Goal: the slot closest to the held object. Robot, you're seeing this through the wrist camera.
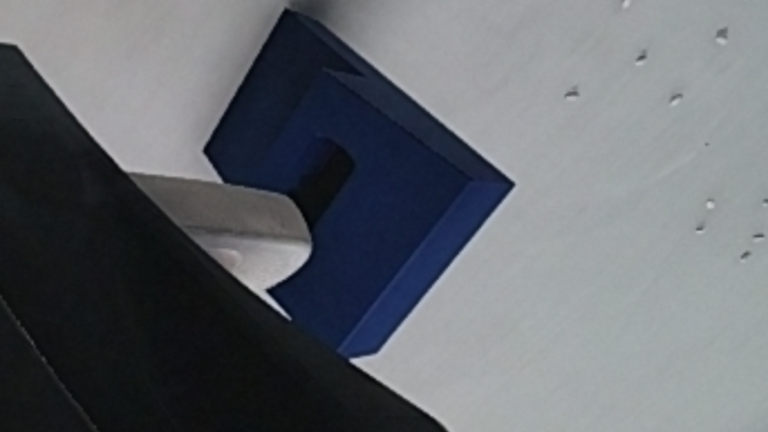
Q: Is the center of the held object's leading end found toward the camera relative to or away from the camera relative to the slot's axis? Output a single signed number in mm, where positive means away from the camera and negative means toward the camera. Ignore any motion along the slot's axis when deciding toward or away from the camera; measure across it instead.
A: -4
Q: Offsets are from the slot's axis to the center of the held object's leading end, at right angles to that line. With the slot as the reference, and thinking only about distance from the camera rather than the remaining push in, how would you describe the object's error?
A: Closer to the camera than the target
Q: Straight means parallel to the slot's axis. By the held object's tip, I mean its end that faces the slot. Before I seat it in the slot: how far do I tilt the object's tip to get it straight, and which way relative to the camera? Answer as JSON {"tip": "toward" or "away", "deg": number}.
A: {"tip": "away", "deg": 3}
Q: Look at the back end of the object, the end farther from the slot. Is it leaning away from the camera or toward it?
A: Away
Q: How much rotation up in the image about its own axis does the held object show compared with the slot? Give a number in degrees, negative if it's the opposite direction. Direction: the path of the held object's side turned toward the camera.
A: -20
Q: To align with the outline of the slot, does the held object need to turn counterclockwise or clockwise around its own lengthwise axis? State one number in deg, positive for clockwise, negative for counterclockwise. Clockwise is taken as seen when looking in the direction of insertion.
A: -20
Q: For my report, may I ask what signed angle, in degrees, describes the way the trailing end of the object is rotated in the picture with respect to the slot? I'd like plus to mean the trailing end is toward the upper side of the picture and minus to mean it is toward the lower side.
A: +5°
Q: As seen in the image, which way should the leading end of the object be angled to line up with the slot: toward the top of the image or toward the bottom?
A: top
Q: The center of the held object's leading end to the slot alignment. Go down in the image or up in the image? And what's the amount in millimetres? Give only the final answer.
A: Up, 11 mm
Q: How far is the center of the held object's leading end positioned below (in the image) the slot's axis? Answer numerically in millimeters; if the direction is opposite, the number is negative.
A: 11
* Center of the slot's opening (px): (302, 197)
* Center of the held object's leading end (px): (280, 254)
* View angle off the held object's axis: 39 degrees
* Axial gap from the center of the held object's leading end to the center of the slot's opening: 13 mm
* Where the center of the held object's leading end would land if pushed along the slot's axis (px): (321, 252)
